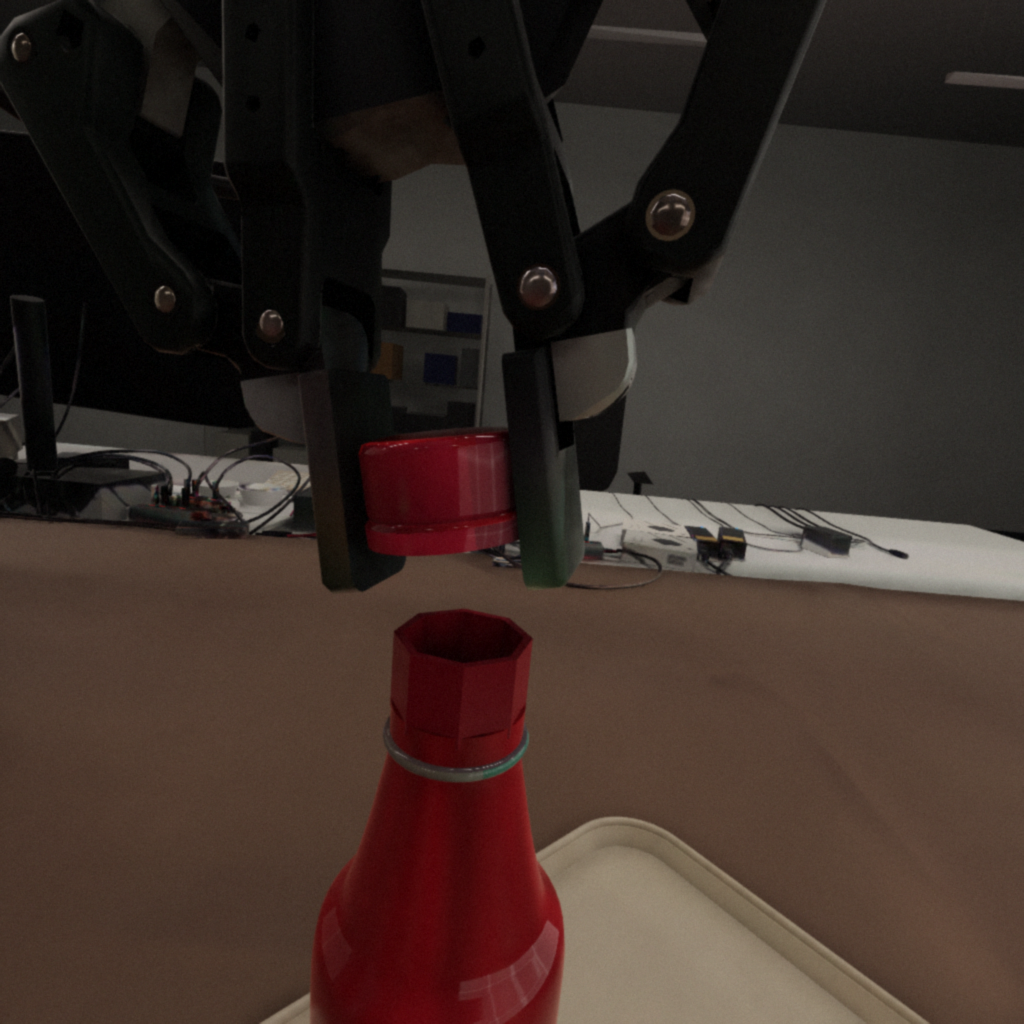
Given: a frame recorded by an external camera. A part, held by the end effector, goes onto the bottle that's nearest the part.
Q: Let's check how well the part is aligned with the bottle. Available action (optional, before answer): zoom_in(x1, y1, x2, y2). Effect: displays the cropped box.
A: zoom_in(270, 380, 640, 750)
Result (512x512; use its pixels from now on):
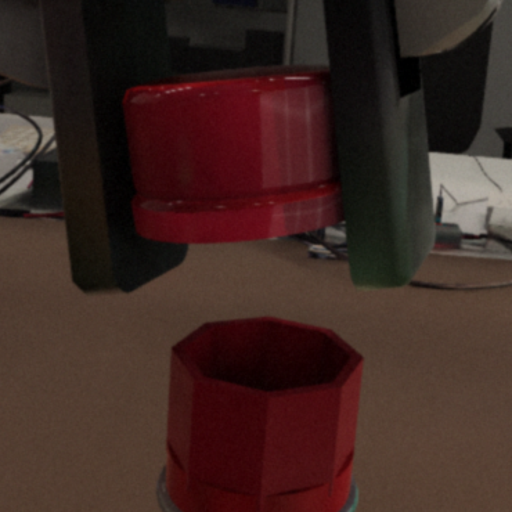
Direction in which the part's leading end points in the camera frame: [0.09, 0.98, 0.17]
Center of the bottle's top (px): (268, 352)
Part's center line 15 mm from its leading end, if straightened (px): (262, 94)
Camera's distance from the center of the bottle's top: 10.4 cm

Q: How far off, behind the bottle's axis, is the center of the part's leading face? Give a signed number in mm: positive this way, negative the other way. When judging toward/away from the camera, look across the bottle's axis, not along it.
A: 3.6

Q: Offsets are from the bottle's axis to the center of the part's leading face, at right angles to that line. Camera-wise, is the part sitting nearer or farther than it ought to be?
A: farther
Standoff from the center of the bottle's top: 17.0 mm

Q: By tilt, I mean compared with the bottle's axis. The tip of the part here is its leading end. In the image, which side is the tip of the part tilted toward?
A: Right

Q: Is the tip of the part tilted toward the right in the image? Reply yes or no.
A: yes
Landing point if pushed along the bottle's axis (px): (244, 339)
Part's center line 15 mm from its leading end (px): (240, 94)

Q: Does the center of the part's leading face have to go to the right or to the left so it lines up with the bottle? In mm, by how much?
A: Right, 3.1 mm

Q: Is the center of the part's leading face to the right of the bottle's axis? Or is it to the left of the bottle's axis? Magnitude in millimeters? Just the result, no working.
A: Left, 3.1 mm

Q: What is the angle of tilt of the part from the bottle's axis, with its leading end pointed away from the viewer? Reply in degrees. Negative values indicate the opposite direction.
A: -3

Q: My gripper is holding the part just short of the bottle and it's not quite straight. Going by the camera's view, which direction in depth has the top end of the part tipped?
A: Away from the camera
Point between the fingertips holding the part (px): (264, 268)
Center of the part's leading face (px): (253, 213)
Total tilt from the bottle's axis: 11°
